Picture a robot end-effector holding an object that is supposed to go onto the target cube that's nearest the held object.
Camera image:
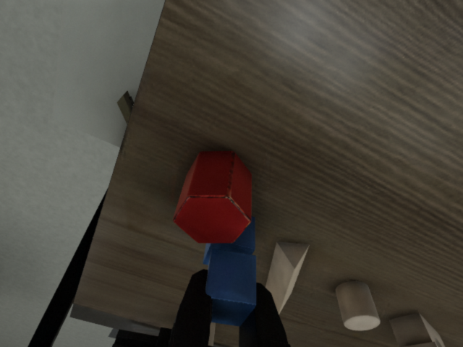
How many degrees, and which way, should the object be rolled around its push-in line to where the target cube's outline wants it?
6.9° clockwise.

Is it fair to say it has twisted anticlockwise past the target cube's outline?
Yes

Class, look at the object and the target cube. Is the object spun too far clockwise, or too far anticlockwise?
anticlockwise

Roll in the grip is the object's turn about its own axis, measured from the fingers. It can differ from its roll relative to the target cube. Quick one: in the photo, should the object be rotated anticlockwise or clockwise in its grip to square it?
It should be rotated clockwise in its grip.

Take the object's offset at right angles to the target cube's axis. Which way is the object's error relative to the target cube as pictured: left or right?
Right

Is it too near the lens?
Yes

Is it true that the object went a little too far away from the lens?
No
